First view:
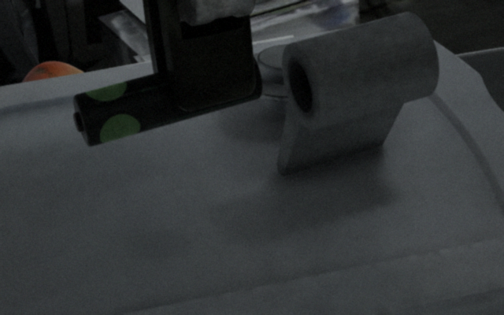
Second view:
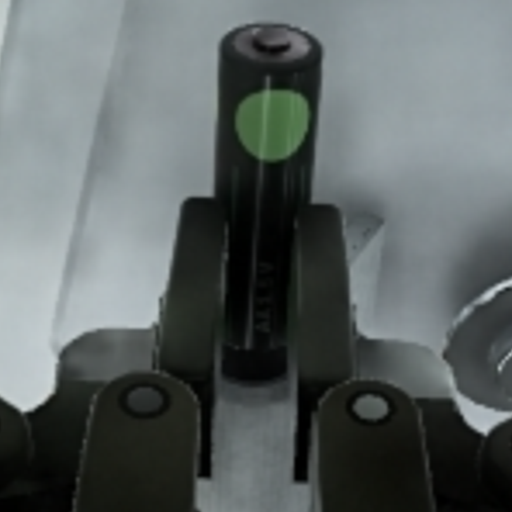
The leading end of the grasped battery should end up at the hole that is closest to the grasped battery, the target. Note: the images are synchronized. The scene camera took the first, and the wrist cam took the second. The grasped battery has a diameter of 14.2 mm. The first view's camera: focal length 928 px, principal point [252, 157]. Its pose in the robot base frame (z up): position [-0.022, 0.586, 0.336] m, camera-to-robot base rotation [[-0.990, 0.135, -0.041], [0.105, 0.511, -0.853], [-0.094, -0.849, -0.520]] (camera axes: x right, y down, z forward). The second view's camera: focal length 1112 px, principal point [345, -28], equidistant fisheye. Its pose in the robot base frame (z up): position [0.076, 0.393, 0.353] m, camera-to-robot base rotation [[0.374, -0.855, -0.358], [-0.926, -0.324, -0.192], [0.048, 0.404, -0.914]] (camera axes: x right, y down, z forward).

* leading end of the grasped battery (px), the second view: [254, 323]
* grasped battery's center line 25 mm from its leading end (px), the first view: [168, 97]
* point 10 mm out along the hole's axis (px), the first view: [268, 96]
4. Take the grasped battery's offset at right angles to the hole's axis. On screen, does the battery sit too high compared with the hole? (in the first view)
Yes
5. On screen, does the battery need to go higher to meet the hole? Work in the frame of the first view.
No
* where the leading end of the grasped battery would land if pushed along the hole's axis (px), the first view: [298, 61]
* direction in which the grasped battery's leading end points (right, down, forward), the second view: [-0.09, 0.91, 0.40]
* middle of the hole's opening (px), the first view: [300, 87]
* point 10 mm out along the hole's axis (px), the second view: [254, 307]
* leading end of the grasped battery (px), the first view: [253, 73]
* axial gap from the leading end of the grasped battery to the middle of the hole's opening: 14 mm
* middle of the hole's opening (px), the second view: [251, 350]
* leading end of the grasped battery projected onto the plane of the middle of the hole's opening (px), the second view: [251, 384]
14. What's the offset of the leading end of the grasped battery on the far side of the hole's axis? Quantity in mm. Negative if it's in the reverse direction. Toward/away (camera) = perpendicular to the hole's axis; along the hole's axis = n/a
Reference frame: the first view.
-4
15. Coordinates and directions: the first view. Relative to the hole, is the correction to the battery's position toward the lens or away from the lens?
Away from the lens
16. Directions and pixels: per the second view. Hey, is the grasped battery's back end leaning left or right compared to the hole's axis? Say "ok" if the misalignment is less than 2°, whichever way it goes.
ok
